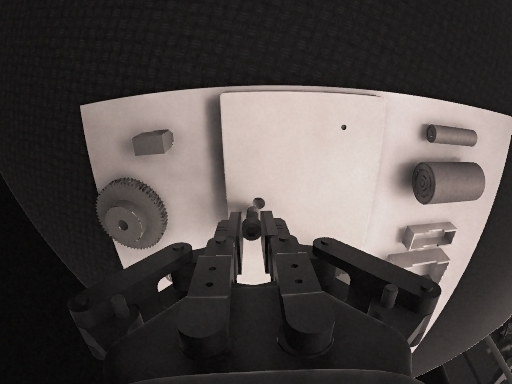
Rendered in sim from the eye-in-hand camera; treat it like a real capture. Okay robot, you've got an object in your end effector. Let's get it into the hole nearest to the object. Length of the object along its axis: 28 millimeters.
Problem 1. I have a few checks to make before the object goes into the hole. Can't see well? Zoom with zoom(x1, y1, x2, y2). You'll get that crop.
zoom(190, 180, 290, 280)
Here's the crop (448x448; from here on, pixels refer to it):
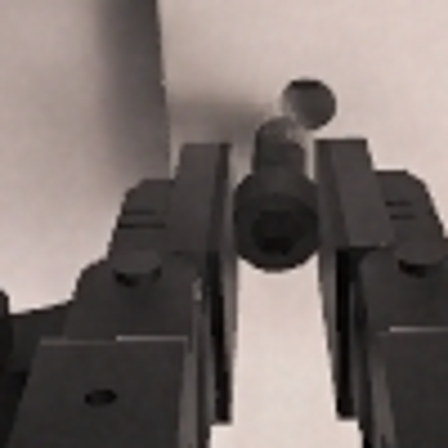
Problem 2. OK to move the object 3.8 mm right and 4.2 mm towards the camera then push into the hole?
Not yet. Swing the object's rear end 3.7 deg away from the camera, pivoting on its leading end. Then make that move, and slide it straight in.
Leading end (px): (281, 140)
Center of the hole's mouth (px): (306, 105)
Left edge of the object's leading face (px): (255, 139)
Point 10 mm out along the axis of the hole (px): (306, 138)
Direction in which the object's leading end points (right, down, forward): [0.01, -0.37, 0.93]
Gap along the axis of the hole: 3.5 mm
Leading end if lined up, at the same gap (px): (306, 116)
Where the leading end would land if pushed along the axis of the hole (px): (281, 129)
